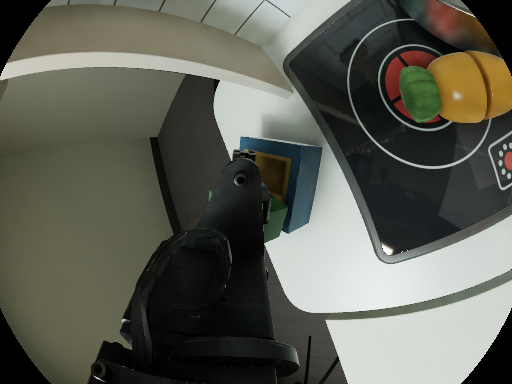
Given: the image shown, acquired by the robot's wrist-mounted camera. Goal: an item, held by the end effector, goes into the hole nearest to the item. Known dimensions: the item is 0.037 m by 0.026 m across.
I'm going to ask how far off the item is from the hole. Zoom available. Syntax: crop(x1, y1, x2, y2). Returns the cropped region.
crop(180, 120, 370, 310)
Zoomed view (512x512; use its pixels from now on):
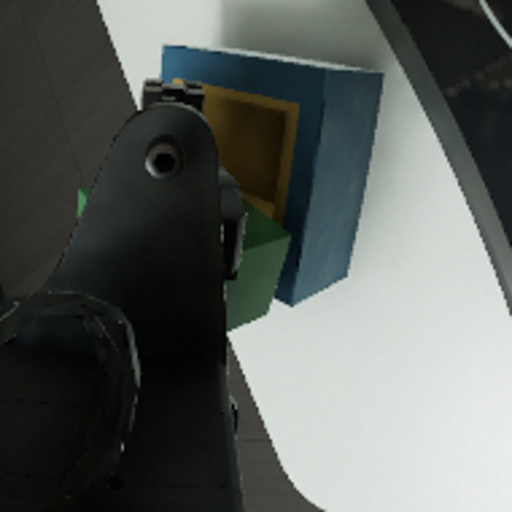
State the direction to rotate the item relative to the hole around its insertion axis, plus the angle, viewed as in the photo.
counterclockwise, 11°
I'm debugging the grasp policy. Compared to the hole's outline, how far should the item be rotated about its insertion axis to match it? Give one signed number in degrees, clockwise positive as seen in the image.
-11°
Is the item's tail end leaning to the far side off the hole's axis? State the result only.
yes
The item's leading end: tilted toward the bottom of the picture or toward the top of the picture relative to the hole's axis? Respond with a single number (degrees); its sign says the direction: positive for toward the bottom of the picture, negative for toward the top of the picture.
0
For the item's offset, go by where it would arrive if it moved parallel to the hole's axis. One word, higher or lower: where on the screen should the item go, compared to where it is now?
higher
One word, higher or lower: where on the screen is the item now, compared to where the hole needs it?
lower
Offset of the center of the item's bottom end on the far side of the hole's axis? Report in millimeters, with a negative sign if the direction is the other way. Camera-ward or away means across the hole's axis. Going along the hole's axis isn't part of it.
-2.8
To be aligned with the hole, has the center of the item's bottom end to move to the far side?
yes
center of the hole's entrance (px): (223,149)
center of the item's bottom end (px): (233,238)
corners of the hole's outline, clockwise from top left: (180,88), (287,111), (272,219), (172,179)
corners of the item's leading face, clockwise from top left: (201,166), (292,234), (267,315), (187,241)
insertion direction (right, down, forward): [0.71, -0.15, 0.69]
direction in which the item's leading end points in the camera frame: [0.79, -0.17, 0.59]
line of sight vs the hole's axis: 43 degrees
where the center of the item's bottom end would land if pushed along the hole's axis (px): (250,233)
